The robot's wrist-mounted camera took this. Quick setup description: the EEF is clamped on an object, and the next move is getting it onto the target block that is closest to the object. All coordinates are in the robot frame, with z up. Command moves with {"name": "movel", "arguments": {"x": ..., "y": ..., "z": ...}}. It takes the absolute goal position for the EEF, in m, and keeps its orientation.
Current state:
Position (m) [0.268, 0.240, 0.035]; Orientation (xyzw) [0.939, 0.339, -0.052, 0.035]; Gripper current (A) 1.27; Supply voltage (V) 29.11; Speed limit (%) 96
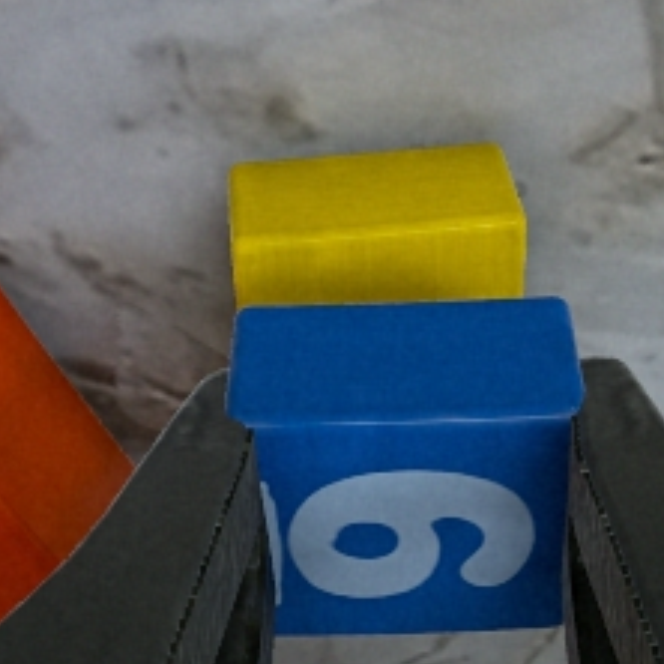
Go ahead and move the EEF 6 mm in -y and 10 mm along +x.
{"name": "movel", "arguments": {"x": 0.278, "y": 0.234, "z": 0.035}}

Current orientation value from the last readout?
[0.939, 0.339, -0.052, 0.035]

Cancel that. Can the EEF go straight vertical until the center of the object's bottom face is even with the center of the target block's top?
{"name": "movel", "arguments": {"x": 0.268, "y": 0.240, "z": 0.018}}
